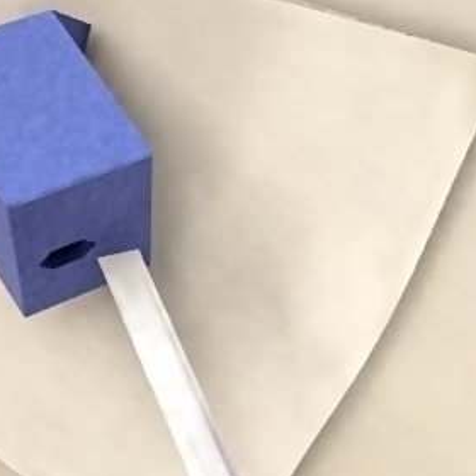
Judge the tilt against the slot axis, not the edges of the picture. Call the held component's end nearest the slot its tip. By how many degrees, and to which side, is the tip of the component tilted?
9° to the right

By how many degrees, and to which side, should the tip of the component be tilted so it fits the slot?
9° to the left

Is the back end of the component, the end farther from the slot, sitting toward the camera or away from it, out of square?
Toward the camera

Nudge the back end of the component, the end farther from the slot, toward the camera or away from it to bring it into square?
Away from it

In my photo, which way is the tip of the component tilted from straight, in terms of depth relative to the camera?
Away from the camera

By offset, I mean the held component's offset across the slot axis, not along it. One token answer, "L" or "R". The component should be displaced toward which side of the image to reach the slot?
L

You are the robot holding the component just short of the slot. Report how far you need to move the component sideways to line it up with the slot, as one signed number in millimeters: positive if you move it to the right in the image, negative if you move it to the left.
-8 mm
